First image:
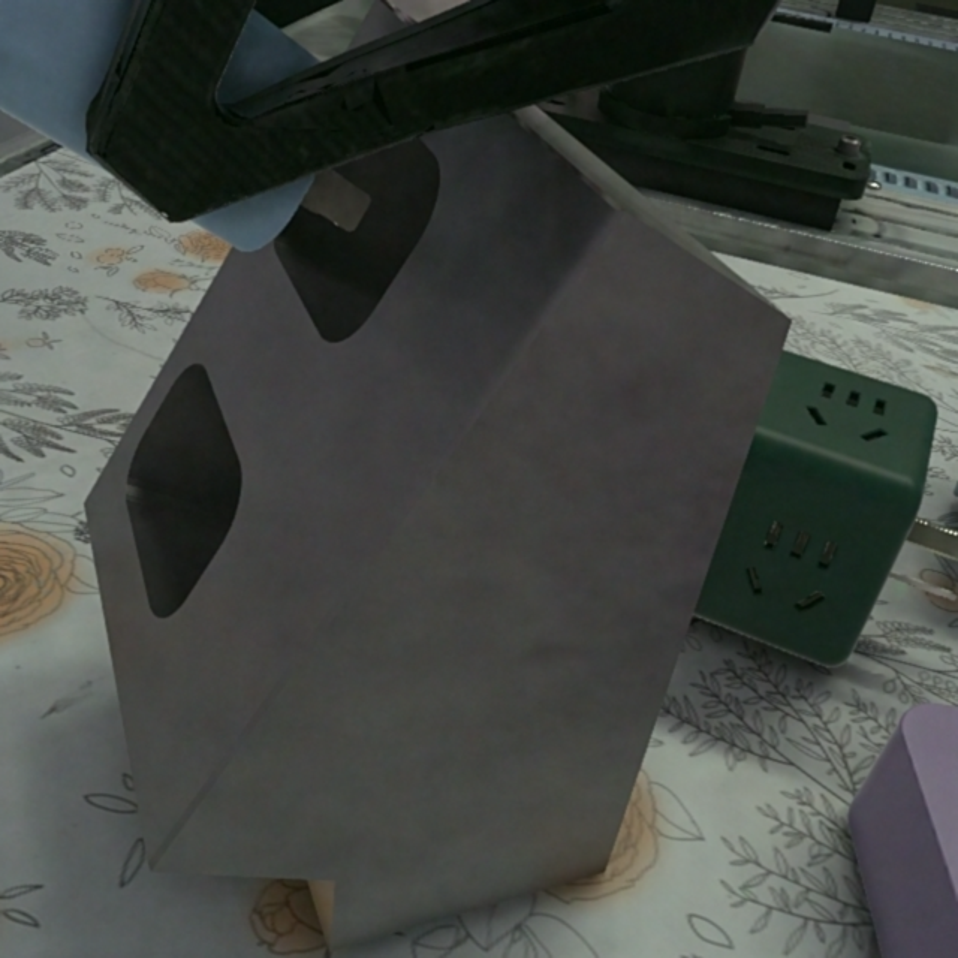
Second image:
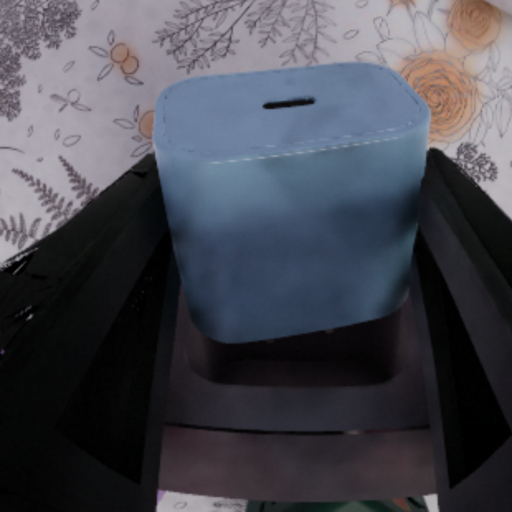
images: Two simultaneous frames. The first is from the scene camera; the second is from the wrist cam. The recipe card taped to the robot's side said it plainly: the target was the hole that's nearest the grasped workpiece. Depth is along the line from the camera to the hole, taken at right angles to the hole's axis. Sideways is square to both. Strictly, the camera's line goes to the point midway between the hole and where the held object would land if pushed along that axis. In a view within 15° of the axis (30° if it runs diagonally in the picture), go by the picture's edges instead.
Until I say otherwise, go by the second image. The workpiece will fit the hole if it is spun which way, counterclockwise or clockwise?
clockwise
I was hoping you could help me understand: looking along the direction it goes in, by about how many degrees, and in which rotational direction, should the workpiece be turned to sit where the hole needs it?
14° clockwise
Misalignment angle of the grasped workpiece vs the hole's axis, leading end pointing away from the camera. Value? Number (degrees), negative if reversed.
6
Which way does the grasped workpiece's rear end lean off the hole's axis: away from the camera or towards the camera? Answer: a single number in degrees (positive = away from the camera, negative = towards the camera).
-6
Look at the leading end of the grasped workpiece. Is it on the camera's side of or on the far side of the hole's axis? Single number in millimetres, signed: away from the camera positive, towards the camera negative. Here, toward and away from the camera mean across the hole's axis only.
0.0
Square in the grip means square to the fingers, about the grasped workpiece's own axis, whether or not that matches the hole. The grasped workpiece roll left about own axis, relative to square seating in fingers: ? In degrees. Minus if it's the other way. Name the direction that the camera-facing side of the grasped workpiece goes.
-13
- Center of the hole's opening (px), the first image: (347, 208)
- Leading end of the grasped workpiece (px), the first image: (344, 206)
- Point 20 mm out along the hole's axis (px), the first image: (235, 149)
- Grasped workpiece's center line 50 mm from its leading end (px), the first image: (42, 4)
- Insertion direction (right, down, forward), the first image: [0.74, 0.27, 0.62]
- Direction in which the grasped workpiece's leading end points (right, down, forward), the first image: [0.68, 0.35, 0.64]
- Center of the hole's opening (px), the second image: (297, 331)
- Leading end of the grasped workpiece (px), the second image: (297, 329)
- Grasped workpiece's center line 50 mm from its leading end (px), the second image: (290, 142)
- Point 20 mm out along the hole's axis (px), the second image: (294, 265)
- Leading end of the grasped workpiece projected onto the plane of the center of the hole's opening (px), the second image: (297, 331)
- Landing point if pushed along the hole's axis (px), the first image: (347, 208)
